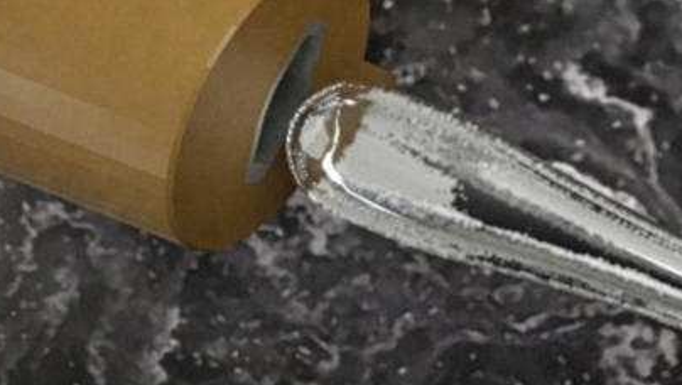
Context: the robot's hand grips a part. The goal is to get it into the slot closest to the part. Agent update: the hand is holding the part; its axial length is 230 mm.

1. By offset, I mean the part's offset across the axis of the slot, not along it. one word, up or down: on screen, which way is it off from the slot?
down
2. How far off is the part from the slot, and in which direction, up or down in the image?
2 mm down
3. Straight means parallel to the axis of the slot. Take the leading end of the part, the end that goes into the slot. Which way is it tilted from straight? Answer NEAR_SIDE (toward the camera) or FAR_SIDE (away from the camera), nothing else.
FAR_SIDE
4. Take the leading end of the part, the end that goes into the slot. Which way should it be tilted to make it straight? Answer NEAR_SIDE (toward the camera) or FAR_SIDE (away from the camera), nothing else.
NEAR_SIDE
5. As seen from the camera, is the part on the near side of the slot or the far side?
far
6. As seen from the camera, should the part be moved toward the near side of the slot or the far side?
near
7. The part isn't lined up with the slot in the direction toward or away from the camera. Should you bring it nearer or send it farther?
Nearer
